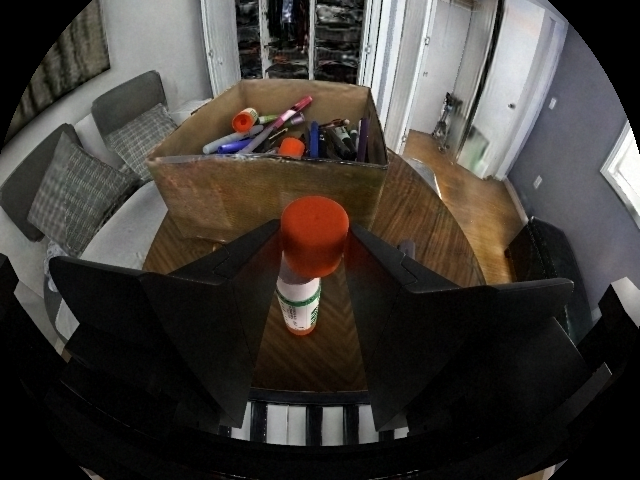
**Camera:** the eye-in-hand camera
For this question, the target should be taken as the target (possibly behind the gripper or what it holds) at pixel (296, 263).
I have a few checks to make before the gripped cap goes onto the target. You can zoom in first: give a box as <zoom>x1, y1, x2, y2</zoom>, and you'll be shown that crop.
<zoom>220, 180, 380, 340</zoom>
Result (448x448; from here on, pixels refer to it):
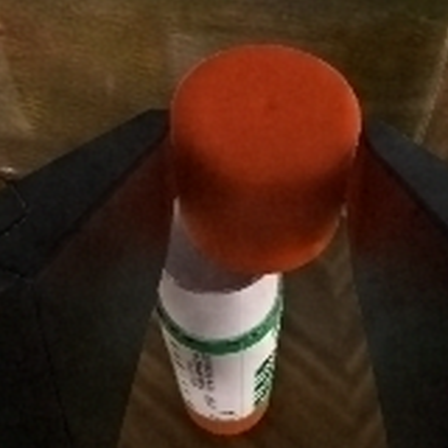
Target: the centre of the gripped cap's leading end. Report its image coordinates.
[259, 203]
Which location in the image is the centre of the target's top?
[214, 233]
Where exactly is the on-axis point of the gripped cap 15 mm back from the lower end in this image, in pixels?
[263, 144]
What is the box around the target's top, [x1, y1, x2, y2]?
[147, 178, 282, 295]
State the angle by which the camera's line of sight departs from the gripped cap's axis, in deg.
33.8
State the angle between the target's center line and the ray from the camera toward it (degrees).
30.6
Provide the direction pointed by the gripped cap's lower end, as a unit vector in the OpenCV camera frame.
[-0.06, 0.60, 0.80]
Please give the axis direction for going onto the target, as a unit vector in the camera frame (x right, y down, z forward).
[-0.05, 0.59, 0.80]
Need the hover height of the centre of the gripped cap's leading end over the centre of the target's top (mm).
8
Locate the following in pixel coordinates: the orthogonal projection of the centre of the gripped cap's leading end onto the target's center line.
[212, 208]
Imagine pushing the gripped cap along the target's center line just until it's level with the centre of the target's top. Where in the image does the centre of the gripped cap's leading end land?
[258, 229]
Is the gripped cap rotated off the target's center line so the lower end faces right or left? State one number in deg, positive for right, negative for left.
-0.5
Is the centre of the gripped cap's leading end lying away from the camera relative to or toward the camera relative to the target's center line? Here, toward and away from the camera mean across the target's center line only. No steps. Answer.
Away
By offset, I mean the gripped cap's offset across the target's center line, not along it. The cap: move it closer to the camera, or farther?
Closer
